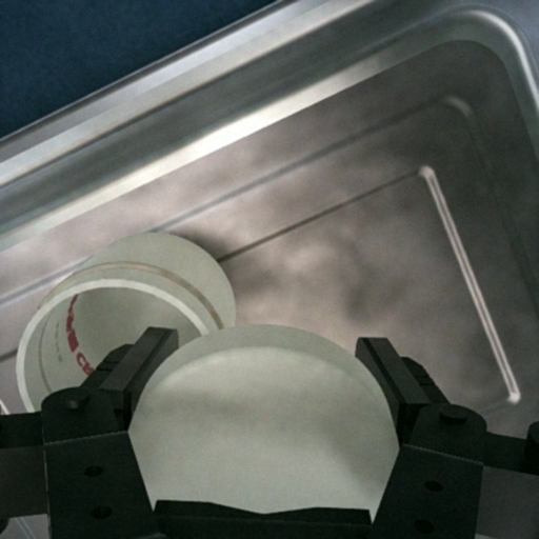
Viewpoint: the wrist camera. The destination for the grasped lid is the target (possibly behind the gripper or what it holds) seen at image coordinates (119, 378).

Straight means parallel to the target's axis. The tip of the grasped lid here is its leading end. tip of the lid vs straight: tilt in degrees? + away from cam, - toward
-6°
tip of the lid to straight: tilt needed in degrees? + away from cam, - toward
+6°
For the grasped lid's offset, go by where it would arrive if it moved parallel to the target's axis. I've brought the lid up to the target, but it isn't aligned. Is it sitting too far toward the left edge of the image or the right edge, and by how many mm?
The right edge, 33 mm
